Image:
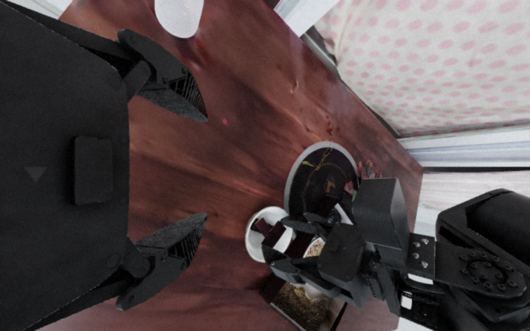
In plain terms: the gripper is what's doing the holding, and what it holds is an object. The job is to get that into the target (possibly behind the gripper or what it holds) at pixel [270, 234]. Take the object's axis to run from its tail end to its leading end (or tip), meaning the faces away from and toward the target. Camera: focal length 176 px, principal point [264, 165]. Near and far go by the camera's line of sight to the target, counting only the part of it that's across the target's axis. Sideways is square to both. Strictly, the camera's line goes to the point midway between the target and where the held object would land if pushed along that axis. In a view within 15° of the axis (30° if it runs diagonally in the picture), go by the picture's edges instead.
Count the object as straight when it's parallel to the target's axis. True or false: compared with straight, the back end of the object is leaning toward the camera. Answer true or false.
true
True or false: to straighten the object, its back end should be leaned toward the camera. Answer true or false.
false
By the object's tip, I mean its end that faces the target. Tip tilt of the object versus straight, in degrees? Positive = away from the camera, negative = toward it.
+22°
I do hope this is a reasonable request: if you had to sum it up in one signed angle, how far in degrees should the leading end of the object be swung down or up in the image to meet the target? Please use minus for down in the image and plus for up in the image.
+18°
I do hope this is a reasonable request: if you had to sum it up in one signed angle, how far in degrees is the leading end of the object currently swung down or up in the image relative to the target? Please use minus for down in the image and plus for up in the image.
-18°
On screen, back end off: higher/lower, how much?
Higher, 18°
